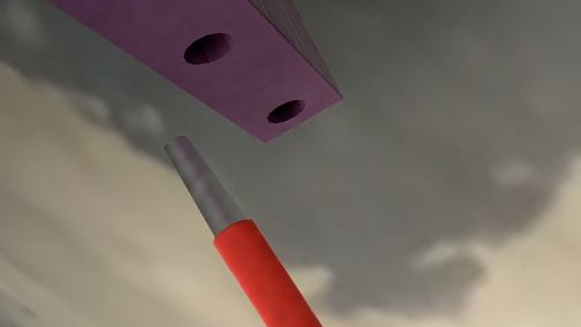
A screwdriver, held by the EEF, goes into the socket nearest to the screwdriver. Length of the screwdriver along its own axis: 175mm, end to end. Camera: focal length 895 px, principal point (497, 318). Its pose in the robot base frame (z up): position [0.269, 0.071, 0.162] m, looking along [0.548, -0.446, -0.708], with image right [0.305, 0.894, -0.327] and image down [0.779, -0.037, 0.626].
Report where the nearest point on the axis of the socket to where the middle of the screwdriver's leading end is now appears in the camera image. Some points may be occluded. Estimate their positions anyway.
(247, 124)

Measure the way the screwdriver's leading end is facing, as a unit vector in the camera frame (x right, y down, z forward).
[-0.56, -0.83, 0.09]

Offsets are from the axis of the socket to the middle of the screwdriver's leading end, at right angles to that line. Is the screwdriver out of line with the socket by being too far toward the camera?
Yes

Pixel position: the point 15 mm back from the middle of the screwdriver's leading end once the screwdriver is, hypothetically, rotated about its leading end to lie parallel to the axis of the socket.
(226, 243)

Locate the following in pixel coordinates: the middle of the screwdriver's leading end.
(175, 142)

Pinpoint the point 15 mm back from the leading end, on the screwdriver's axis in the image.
(236, 237)

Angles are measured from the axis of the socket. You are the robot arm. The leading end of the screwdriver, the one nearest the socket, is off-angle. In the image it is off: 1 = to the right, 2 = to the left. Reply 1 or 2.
2

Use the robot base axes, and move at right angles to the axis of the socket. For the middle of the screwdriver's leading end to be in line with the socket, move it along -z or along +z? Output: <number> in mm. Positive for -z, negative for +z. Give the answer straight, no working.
8.8

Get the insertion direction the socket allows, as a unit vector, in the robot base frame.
[-0.78, -0.43, -0.46]

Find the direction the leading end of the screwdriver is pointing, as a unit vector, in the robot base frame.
[-0.77, -0.50, -0.40]

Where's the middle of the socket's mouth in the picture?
(208, 49)

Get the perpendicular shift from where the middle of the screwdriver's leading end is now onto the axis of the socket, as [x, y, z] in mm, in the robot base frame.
[2.7, 4.6, -8.8]

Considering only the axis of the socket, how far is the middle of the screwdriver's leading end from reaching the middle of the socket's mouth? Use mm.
12.1 mm

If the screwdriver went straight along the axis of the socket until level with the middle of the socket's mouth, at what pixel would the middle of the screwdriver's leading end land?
(135, 63)

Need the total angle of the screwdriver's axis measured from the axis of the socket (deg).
6 degrees
